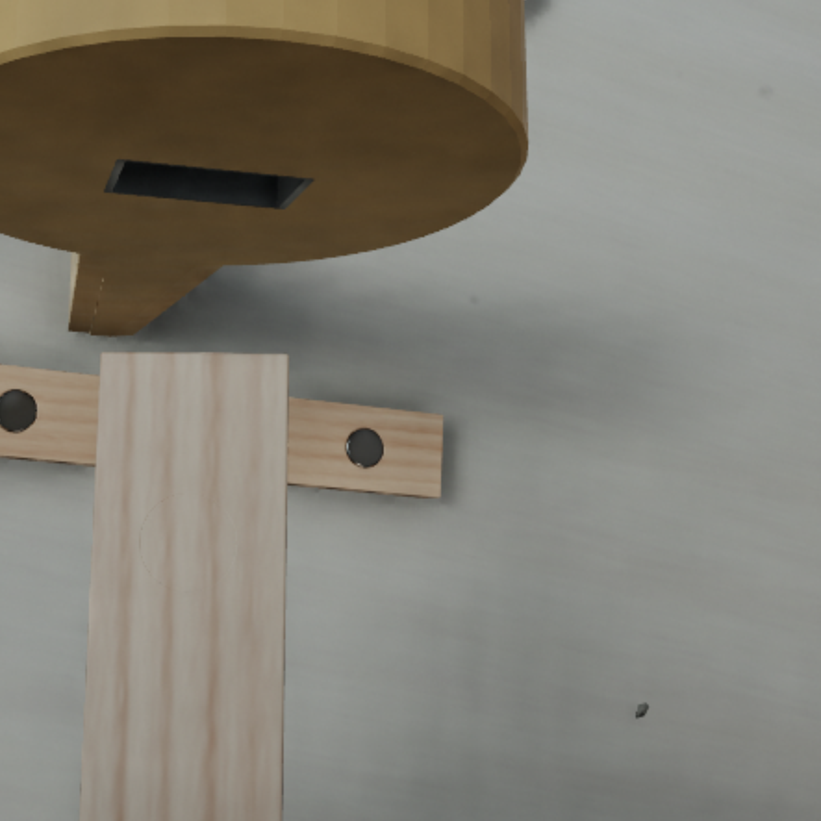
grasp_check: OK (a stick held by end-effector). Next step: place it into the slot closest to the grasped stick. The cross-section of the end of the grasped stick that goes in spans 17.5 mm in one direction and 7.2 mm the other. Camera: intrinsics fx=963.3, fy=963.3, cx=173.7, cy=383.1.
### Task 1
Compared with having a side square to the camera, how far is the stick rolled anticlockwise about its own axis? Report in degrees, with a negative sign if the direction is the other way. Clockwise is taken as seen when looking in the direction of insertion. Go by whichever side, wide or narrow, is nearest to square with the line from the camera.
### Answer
5

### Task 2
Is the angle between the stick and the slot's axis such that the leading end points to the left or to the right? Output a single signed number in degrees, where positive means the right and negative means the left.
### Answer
1

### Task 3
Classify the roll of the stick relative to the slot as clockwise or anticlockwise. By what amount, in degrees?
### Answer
18 deg anticlockwise

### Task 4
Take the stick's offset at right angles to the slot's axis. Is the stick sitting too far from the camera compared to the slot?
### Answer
No

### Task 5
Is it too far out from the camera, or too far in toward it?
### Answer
Too far in toward the camera, 13.4 mm.

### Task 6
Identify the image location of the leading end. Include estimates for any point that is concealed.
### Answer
(197, 359)

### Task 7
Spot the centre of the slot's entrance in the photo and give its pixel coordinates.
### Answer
(206, 185)

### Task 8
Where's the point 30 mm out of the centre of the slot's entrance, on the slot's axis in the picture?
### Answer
(200, 451)

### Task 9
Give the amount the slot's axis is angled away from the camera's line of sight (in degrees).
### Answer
70

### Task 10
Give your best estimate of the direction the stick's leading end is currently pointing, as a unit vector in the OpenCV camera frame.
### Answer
[0.04, -0.99, 0.16]

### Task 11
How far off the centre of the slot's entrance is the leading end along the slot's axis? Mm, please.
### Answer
22.2 mm

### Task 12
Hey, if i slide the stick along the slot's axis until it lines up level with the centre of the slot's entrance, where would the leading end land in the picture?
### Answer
(202, 138)
